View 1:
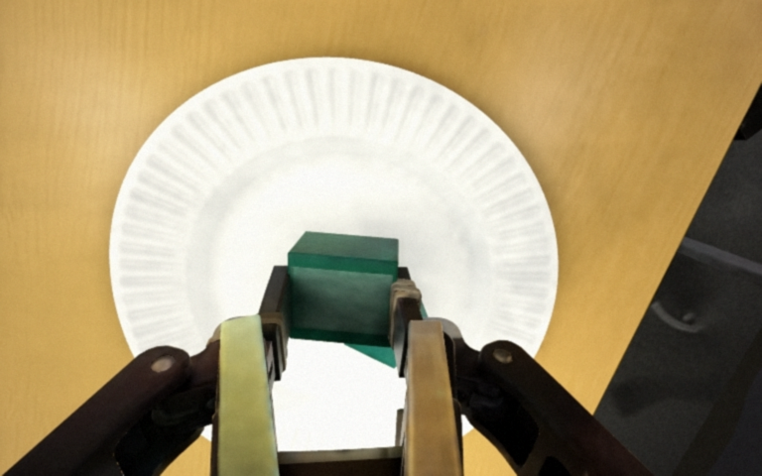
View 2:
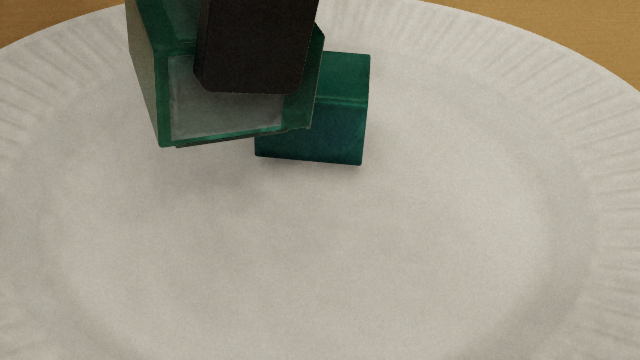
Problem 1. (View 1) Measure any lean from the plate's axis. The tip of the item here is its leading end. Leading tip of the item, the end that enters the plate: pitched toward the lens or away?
Toward the lens
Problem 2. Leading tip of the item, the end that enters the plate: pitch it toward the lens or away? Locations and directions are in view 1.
Away
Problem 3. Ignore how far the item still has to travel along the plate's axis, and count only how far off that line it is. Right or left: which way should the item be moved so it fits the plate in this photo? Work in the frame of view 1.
left
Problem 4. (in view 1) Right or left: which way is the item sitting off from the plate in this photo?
right
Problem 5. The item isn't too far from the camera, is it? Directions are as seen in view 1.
No, it isn't.
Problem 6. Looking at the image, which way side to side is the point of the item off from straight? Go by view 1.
Right
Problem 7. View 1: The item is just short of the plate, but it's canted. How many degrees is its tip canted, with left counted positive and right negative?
-6°
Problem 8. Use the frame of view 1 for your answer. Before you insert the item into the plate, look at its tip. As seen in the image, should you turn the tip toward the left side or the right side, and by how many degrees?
The left side, 6 degrees
